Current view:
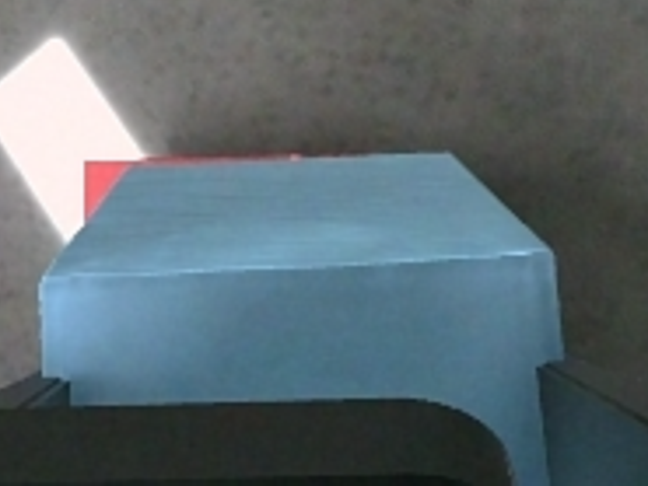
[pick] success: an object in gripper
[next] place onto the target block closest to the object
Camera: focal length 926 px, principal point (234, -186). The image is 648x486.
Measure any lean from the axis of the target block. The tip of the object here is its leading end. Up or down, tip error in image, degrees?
Up 11°

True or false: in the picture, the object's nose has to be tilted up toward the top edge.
False

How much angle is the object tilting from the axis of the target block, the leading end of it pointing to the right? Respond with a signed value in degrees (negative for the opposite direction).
-9

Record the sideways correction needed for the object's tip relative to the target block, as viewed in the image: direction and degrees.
Right, 9°

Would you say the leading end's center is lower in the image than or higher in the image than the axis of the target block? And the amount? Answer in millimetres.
higher, 0.5 mm
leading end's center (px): (294, 330)
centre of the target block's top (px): (223, 318)
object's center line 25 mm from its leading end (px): (300, 392)
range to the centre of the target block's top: 21.0 cm

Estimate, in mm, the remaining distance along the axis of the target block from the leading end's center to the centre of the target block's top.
Unclear from nearly end-on: probably 7 to 29 mm. A side view would help.
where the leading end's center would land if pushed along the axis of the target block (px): (302, 317)
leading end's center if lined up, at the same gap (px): (209, 330)
